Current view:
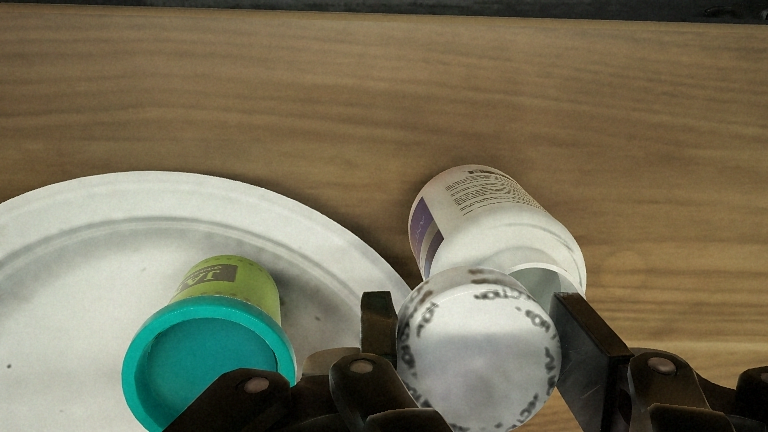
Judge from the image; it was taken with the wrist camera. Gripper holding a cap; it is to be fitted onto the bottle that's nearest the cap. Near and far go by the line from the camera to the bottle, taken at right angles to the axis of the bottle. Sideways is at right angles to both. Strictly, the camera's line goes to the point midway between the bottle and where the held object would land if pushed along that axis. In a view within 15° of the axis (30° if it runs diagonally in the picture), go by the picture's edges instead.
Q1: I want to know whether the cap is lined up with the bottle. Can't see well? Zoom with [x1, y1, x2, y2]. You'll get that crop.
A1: [200, 12, 620, 432]
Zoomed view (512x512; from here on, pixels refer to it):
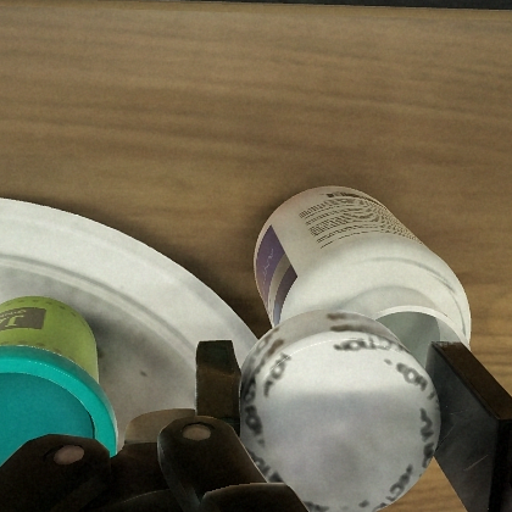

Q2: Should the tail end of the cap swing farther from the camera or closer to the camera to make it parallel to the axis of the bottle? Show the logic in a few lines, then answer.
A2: If it were straight, the cap would be seen about 30° from end-on
It's seen about 25° from end-on
Its tail end leans 30 - 25 = 5° closer to the camera, so its leading end points farther from the camera
So: farther

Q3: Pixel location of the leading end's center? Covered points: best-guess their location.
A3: [324, 393]

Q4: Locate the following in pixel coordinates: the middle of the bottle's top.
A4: [402, 372]

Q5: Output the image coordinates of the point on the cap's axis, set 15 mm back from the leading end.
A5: [338, 423]

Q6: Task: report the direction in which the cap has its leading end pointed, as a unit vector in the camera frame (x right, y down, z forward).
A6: [-0.06, -0.22, 0.97]

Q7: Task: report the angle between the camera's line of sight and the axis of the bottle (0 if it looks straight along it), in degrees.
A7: 31 degrees

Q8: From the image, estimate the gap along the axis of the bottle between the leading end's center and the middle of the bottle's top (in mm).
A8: 3.1 mm

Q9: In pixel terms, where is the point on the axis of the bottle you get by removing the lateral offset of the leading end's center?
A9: [407, 379]

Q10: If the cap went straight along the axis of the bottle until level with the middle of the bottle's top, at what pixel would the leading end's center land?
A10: [321, 386]
